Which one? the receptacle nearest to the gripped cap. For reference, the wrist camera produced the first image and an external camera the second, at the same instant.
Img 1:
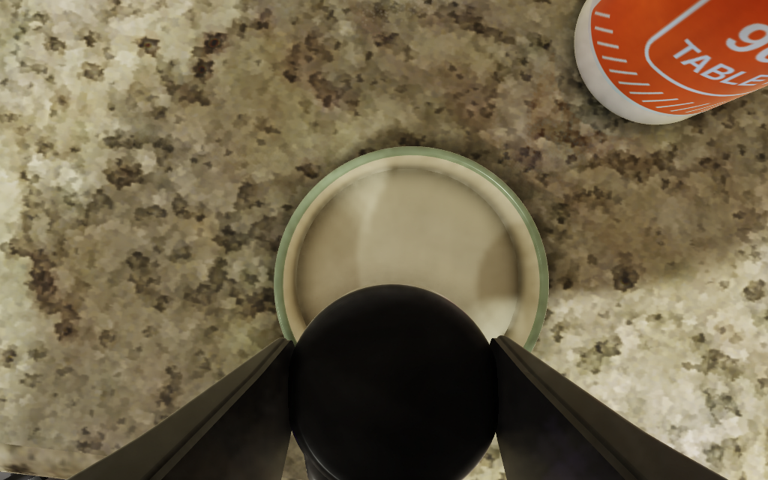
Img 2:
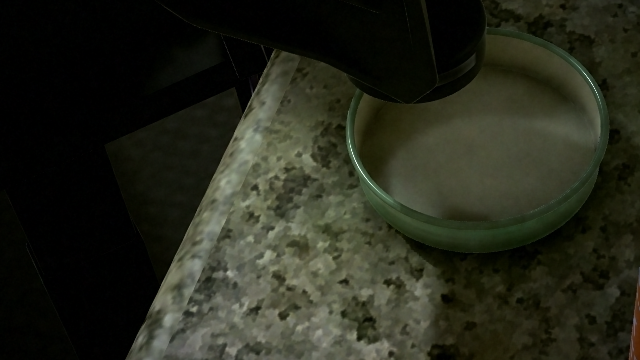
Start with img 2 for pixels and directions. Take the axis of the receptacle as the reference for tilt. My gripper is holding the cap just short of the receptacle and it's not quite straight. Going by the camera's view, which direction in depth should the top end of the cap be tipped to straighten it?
Toward the camera
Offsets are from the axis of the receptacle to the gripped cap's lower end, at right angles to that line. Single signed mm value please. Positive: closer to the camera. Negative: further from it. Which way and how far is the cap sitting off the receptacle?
-9.4
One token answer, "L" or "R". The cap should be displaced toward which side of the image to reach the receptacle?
R
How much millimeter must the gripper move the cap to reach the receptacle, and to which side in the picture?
16.3 mm to the right
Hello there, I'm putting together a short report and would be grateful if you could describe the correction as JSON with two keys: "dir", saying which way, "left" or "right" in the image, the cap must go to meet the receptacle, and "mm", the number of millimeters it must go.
{"dir": "right", "mm": 16.3}
